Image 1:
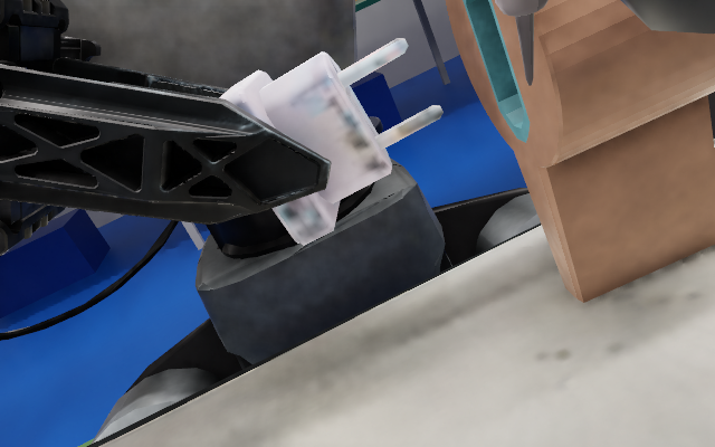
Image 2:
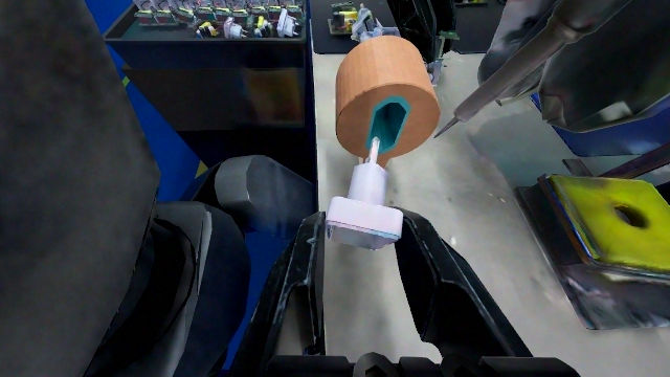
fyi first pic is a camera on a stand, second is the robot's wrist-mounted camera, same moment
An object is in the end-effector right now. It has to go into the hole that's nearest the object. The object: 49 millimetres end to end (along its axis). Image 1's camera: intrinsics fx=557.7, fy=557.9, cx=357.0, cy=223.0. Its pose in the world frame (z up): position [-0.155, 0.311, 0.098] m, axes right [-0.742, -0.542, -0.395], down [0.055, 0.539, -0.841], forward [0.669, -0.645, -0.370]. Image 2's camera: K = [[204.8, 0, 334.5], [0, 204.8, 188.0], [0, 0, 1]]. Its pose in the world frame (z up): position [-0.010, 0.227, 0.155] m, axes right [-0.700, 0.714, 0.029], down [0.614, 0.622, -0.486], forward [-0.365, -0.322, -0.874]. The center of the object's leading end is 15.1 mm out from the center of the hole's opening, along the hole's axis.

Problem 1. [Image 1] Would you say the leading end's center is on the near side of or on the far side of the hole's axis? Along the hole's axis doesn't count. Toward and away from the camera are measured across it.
far side

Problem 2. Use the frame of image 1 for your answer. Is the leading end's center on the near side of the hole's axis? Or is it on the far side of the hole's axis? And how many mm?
8.7 mm to the far side

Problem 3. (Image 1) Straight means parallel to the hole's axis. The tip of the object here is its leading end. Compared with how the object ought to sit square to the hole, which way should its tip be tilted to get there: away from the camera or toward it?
Away from the camera

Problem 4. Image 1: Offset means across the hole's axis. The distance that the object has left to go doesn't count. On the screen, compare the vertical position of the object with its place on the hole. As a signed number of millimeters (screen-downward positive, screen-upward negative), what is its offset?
-2.7 mm

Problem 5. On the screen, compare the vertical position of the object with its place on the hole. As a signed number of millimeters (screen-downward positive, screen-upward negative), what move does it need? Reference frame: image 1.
+2.7 mm

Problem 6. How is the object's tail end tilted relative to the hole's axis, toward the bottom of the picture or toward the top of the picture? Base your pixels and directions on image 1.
down

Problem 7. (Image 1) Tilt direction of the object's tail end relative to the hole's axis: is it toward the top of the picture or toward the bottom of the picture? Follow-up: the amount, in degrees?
4° down
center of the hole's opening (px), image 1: x=494, y=56
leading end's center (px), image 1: x=424, y=76
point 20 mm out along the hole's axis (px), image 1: x=416, y=92
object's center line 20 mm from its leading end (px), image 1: x=355, y=115
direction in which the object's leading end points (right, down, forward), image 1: [0.86, -0.43, -0.27]
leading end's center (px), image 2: x=372, y=148
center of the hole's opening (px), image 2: x=385, y=129
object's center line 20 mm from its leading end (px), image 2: x=366, y=182
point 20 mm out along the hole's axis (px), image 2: x=390, y=157
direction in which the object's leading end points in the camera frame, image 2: [0.22, -0.90, 0.37]
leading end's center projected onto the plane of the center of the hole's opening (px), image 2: x=370, y=128
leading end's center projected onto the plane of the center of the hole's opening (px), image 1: x=480, y=50

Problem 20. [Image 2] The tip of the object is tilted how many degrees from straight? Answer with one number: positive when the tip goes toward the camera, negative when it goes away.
+3°

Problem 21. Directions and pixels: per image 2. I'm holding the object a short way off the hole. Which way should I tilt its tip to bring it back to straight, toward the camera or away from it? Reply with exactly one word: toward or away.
away

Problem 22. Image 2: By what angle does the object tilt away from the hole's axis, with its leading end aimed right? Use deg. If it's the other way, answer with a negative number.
14

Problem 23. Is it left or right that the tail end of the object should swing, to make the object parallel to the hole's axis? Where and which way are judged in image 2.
right
